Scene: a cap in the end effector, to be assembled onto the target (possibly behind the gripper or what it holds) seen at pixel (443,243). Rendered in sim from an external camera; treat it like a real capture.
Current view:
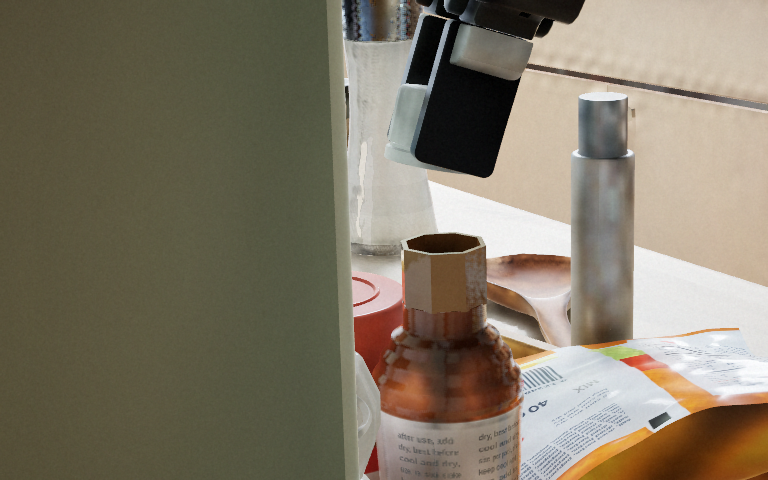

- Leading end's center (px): (437, 165)
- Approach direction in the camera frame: [0.03, 0.96, 0.26]
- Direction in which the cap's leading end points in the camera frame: [-0.16, 0.98, 0.15]
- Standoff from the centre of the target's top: 22 mm
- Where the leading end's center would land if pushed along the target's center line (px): (439, 244)
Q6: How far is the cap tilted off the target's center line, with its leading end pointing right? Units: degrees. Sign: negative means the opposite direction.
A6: -10
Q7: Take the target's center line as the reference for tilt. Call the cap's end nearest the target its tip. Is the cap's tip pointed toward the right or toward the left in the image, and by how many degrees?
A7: Toward the left, 10°
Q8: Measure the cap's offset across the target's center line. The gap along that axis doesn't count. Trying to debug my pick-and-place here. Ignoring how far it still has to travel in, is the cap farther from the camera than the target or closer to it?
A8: Closer
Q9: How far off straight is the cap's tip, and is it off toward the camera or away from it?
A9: 7°, toward the camera
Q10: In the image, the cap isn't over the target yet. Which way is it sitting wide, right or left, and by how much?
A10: Left, 1 mm
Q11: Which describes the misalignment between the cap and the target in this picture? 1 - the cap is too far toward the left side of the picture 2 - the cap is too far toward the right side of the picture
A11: 1
